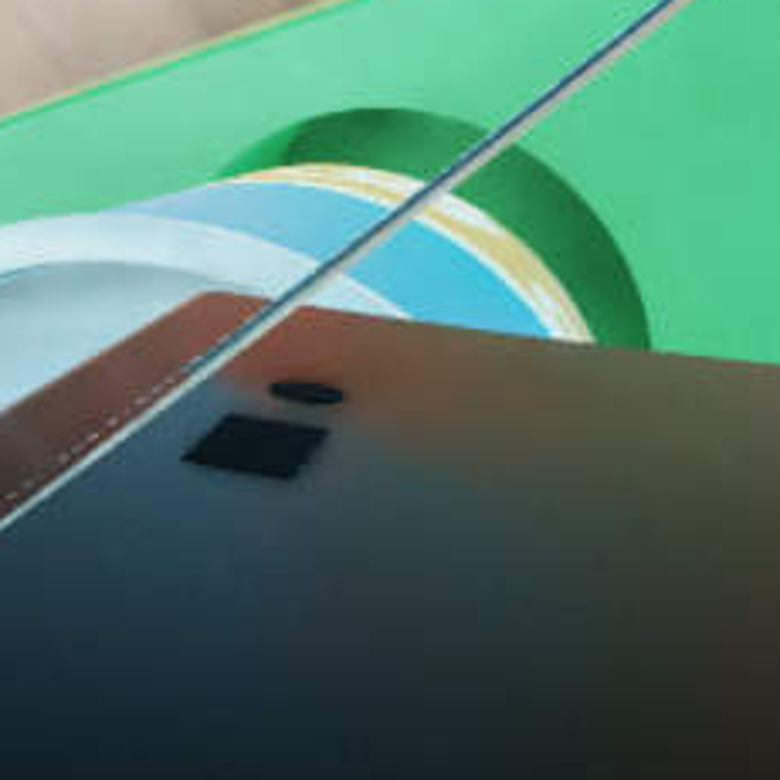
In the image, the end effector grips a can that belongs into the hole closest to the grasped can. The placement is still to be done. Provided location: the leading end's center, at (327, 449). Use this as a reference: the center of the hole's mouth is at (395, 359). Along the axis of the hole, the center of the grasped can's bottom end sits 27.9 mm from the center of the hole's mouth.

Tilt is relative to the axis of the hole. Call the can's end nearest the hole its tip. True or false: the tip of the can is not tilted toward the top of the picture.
True
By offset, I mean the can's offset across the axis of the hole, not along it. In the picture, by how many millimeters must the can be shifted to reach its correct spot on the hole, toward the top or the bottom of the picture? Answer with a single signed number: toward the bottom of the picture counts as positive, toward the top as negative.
-1 mm
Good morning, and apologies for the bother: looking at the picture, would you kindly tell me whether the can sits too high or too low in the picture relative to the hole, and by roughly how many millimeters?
Too low, by 1 mm
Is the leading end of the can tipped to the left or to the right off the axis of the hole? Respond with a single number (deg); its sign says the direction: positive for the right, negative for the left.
-8
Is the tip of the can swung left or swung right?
It's swung left.
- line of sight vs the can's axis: 16°
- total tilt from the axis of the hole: 13°
